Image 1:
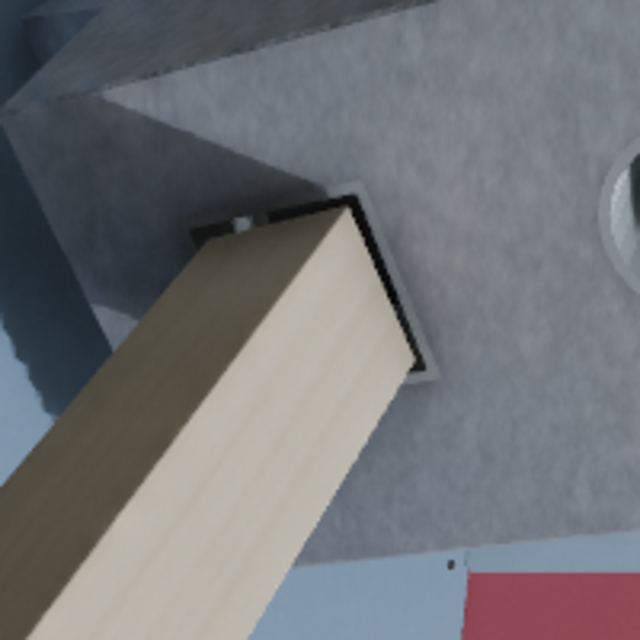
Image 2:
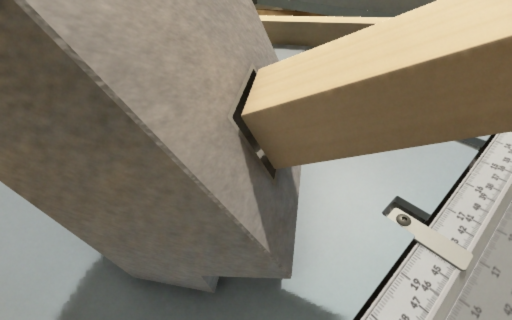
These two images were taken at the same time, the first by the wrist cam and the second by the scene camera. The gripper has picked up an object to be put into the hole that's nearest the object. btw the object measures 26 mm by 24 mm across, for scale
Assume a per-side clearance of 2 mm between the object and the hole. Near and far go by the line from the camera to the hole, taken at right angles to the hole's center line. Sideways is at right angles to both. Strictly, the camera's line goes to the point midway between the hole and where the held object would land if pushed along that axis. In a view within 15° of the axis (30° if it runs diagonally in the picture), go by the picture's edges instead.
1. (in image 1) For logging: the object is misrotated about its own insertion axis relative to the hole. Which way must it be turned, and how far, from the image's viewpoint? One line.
clockwise 2.3 degrees
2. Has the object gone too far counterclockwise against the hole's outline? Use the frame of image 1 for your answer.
Yes
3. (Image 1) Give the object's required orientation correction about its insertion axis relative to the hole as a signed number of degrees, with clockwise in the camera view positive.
2.3°
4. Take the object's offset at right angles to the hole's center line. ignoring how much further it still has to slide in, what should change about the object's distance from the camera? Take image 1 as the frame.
make it farther
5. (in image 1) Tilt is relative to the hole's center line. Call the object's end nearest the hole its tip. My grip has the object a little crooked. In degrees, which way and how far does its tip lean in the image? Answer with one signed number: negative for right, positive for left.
-2.0°
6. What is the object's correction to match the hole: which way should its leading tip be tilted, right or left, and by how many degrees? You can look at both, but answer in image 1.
Left, 2.0 degrees
